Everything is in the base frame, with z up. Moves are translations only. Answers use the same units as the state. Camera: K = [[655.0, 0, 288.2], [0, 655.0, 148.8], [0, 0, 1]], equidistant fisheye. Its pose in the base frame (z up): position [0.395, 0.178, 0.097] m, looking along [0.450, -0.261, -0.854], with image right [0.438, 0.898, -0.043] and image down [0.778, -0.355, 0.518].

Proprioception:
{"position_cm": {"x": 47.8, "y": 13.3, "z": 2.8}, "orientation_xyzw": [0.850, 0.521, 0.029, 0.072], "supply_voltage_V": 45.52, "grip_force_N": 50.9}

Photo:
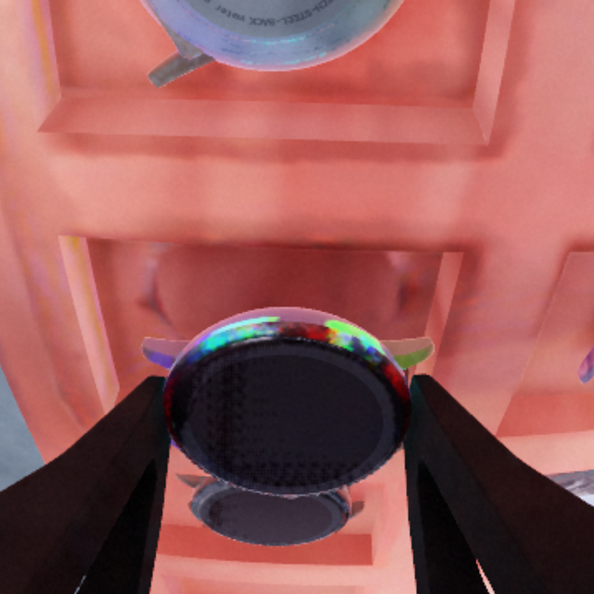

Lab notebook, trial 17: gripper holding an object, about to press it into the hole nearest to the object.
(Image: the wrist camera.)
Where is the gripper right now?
{"x": 47.8, "y": 13.3, "z": 2.8}
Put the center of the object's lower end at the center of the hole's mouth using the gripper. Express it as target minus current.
{"x": -0.3, "y": -0.5, "z": -0.6}
